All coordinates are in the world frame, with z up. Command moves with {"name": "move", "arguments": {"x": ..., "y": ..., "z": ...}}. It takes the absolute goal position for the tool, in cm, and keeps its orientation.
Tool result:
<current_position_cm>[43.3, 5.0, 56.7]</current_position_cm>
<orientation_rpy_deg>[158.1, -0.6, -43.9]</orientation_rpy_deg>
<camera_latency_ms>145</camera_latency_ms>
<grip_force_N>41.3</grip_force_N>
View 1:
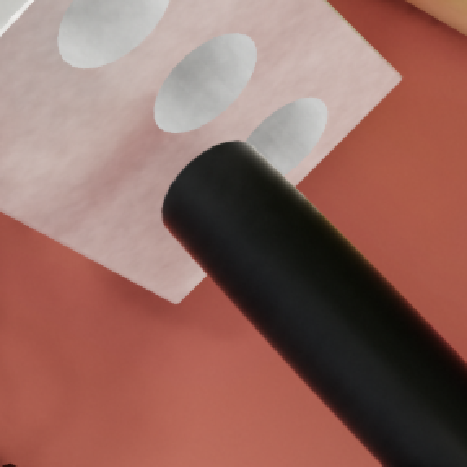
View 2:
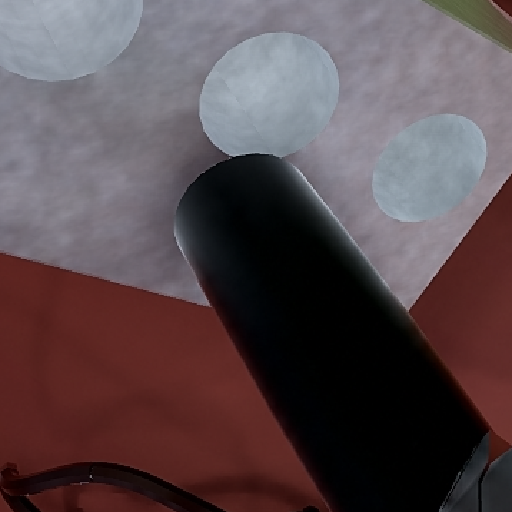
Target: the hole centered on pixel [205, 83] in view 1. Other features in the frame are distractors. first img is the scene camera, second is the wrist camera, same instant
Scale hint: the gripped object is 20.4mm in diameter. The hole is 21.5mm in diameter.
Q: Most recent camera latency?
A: 145 ms
